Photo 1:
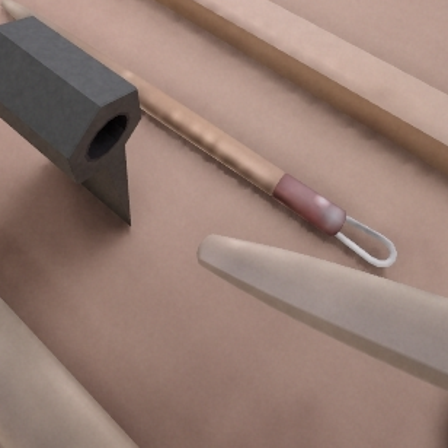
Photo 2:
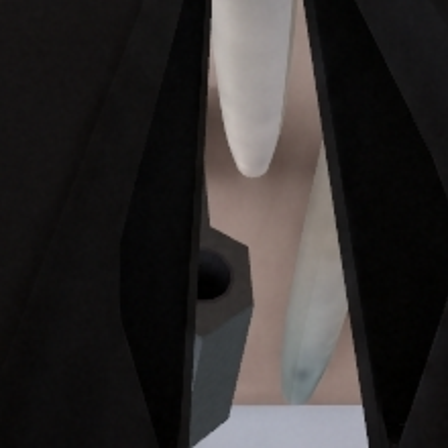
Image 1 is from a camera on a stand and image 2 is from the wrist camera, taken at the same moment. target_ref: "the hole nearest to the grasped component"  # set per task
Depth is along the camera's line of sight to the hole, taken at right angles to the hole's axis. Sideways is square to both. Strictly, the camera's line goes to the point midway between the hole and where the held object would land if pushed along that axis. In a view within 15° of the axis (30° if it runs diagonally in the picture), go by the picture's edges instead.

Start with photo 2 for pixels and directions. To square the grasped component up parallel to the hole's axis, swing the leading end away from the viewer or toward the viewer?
Toward

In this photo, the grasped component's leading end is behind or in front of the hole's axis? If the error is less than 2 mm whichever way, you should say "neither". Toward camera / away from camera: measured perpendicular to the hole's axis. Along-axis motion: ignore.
neither

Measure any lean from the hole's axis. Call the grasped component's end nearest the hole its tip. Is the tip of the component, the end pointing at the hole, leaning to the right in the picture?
Yes
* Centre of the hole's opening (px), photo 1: (108, 136)
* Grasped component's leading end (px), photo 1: (202, 248)
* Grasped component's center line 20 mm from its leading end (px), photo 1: (289, 281)
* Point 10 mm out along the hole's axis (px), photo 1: (137, 159)
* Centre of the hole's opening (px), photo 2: (201, 274)
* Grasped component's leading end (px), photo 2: (253, 165)
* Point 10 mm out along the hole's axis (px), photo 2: (207, 244)
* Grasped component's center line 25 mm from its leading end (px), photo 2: (252, 115)
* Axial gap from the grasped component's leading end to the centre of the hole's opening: 35.4 mm
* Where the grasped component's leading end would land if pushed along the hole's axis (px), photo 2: (230, 277)
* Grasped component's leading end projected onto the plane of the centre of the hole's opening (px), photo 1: (88, 155)

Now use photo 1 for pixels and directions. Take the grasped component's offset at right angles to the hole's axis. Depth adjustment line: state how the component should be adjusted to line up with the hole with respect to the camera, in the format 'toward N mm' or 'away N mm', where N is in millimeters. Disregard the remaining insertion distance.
away 2.7 mm

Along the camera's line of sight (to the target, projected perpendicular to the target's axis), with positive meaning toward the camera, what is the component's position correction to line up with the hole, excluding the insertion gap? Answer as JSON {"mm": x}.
{"mm": -2.7}
